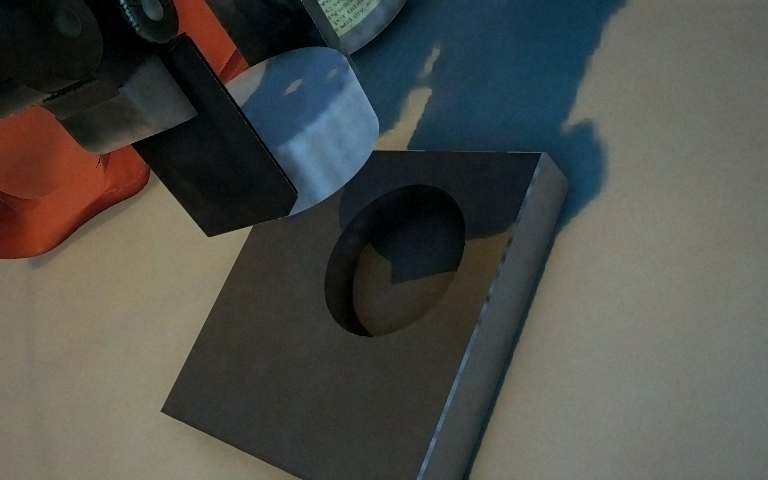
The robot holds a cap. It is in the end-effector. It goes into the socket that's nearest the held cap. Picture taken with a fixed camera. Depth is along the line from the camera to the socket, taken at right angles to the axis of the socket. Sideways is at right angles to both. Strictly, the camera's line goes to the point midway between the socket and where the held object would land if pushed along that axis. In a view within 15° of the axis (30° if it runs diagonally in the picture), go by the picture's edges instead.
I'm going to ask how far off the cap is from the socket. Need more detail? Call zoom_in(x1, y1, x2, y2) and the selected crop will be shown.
zoom_in(130, 70, 500, 440)
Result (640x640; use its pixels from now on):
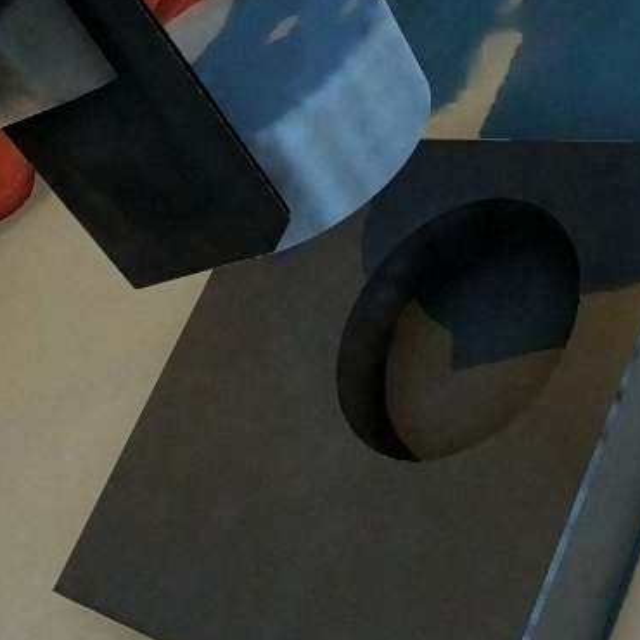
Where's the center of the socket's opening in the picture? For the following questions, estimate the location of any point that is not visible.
(451, 323)
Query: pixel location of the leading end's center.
(291, 151)
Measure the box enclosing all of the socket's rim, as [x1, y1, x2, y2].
[336, 198, 579, 461]
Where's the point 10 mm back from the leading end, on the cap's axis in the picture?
(253, 91)
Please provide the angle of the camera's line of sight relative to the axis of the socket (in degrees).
47°
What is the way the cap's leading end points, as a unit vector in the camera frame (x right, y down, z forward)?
[0.40, 0.67, 0.63]
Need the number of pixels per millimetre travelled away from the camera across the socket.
5.0
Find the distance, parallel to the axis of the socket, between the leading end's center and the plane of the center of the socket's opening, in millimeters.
30.5 mm
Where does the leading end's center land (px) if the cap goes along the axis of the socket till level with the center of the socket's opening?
(427, 266)
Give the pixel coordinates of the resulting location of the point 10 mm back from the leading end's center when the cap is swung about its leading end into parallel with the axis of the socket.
(238, 106)
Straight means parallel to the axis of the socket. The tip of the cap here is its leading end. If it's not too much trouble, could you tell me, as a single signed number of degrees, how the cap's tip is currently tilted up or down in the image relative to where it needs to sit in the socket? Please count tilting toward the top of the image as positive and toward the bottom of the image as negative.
-15°
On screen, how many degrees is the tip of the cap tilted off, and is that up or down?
15°, down
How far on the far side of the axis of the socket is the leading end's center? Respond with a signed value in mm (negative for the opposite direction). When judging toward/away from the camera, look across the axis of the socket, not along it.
11.6
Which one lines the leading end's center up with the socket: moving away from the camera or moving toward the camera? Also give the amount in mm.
toward, 11.6 mm
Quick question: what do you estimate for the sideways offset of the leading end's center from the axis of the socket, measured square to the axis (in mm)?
12.4 mm
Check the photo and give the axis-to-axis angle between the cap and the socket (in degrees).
15°
